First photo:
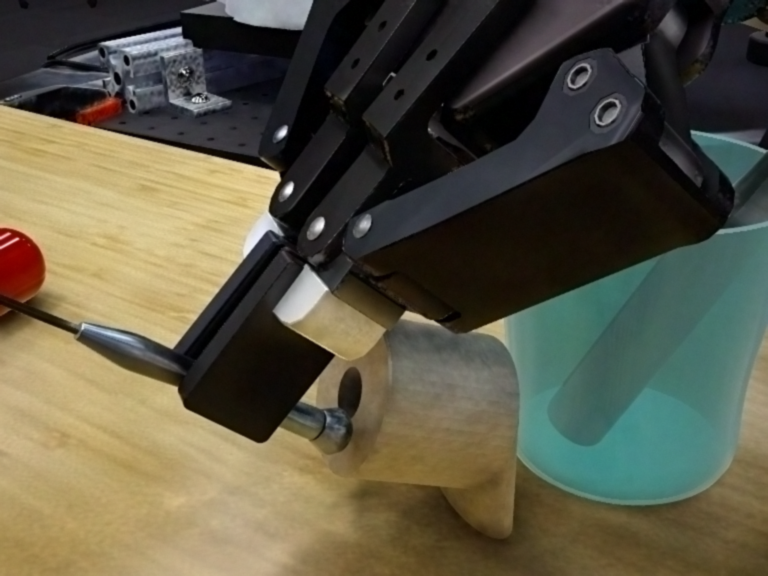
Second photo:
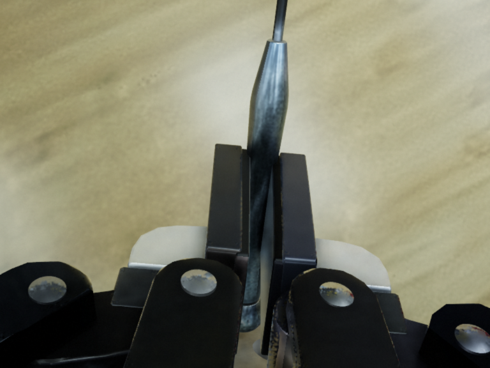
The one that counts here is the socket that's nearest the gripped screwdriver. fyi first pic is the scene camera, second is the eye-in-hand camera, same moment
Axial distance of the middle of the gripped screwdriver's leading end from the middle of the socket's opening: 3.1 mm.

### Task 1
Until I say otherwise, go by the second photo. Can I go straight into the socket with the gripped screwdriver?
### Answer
No. Swing the gripped screwdriver's back end 16 degrees further from the camera, pivoting on its leading end. Move the gripped screwdriver 10.0 mm to the right and 4.8 mm nearer to the camera. Then guide it straight in.

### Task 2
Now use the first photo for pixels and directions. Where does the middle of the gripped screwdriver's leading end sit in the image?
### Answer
[341, 435]

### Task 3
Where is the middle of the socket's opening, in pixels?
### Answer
[349, 393]

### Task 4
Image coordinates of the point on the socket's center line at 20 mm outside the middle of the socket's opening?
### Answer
[270, 382]

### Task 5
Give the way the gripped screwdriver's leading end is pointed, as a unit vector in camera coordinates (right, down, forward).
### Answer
[0.74, 0.39, 0.55]

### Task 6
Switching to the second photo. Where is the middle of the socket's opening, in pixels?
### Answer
[280, 350]

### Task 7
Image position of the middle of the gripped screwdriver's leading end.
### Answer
[241, 321]

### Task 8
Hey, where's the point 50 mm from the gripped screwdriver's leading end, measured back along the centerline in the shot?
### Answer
[266, 121]

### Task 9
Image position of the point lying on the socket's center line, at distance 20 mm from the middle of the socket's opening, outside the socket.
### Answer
[294, 266]

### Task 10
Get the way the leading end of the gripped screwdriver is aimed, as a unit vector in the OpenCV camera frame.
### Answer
[-0.10, 0.90, 0.43]

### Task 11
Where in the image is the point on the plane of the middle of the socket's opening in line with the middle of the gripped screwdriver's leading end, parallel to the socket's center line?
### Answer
[239, 333]

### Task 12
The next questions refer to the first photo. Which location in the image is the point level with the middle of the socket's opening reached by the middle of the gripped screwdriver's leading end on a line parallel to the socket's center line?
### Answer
[354, 436]

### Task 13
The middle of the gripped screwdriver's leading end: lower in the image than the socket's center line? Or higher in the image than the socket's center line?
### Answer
Lower
